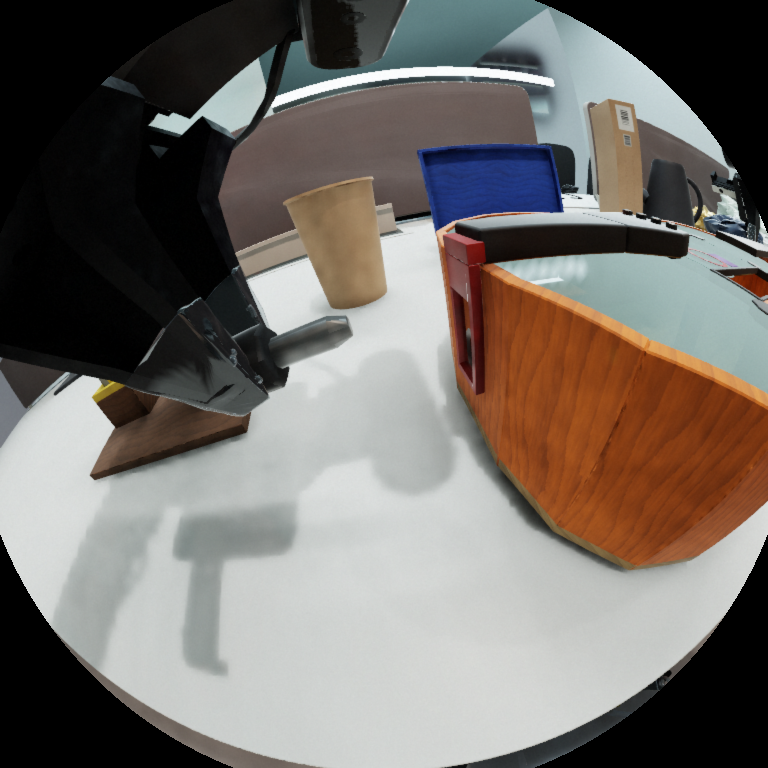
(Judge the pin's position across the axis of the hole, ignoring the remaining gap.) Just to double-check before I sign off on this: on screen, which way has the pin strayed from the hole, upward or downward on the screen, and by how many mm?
Upward, 11 mm

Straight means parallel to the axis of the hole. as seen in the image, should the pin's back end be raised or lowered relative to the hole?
it should be raised.

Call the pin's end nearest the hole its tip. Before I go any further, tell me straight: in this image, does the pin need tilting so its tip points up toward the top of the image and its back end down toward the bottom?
No

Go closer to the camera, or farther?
Farther.

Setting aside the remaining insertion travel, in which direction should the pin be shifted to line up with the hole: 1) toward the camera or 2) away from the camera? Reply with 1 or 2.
2
